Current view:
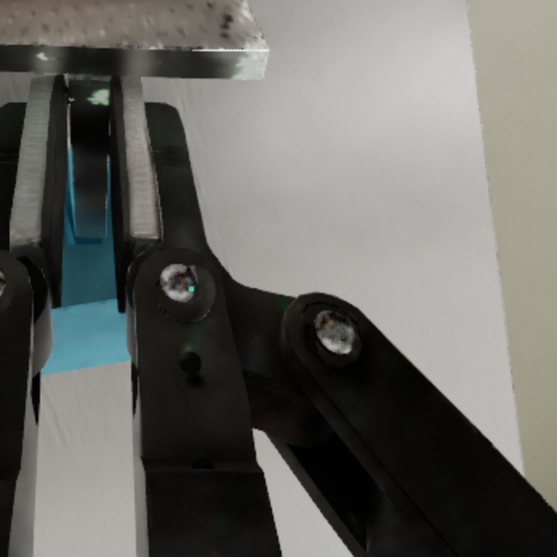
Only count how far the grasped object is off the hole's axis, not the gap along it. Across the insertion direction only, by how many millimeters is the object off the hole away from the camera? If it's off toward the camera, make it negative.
-3 mm
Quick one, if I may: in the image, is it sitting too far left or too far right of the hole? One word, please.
right
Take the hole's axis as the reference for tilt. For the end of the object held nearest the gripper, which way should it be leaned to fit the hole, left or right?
left
